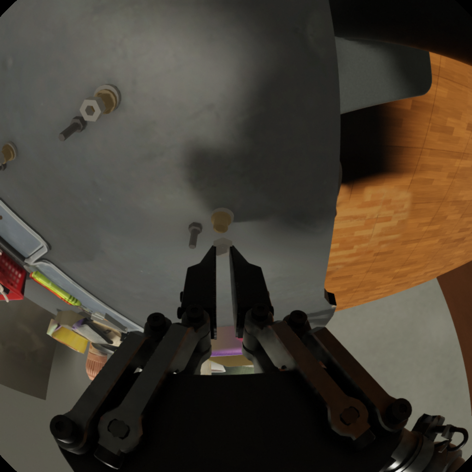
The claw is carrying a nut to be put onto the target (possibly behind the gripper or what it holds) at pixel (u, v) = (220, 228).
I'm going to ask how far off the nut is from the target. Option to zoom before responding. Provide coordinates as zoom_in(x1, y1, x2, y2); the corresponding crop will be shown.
zoom_in(170, 190, 270, 290)
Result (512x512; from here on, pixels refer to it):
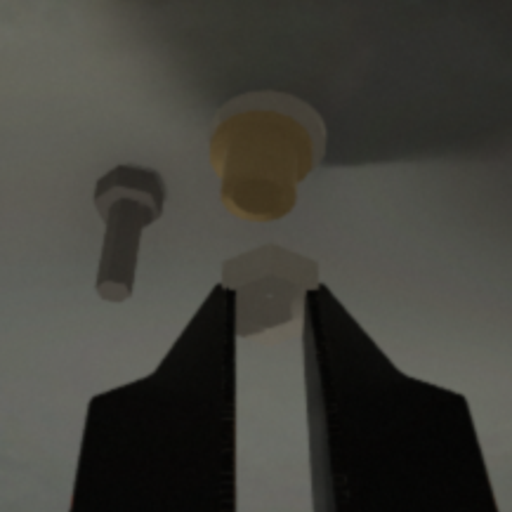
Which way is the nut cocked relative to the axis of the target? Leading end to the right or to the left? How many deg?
3° left
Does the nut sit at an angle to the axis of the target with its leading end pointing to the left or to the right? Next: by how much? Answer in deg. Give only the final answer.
3° left
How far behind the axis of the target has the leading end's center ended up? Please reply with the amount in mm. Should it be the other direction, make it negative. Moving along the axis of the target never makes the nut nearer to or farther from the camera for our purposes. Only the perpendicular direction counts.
-1.8
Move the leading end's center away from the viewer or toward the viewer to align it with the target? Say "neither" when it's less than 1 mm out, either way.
away
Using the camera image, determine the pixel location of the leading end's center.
x=269, y=280
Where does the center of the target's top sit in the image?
x=258, y=196
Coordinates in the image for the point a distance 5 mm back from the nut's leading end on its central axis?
x=270, y=312
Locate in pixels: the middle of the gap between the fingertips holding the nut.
x=268, y=291
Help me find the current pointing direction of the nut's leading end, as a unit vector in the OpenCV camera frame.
[-0.06, -0.71, 0.70]
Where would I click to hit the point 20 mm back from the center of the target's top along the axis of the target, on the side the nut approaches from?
x=250, y=320
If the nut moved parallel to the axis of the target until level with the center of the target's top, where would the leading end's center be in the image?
x=274, y=188
